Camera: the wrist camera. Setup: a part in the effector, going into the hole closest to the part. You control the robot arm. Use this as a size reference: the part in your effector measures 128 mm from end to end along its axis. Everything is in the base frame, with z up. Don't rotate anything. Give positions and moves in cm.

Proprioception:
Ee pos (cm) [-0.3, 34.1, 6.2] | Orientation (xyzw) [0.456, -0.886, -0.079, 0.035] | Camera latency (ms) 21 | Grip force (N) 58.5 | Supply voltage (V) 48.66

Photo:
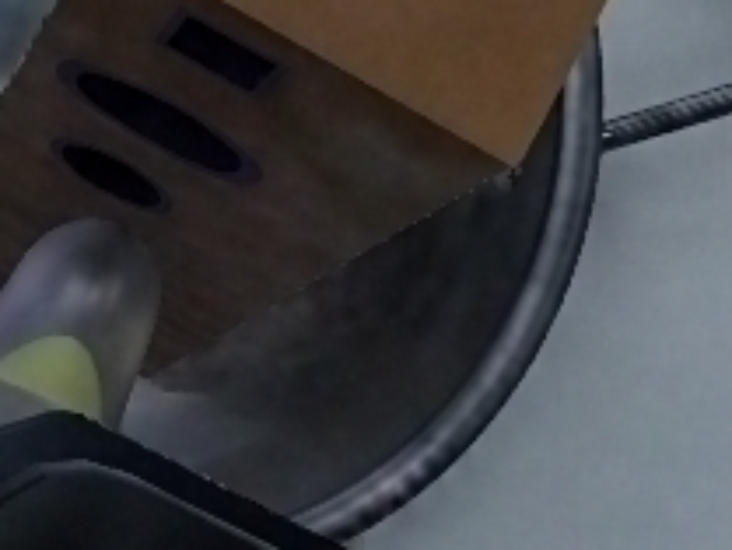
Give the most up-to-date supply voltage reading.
48.66 V
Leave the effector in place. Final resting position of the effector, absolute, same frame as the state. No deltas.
[-0.3, 34.1, 6.2]
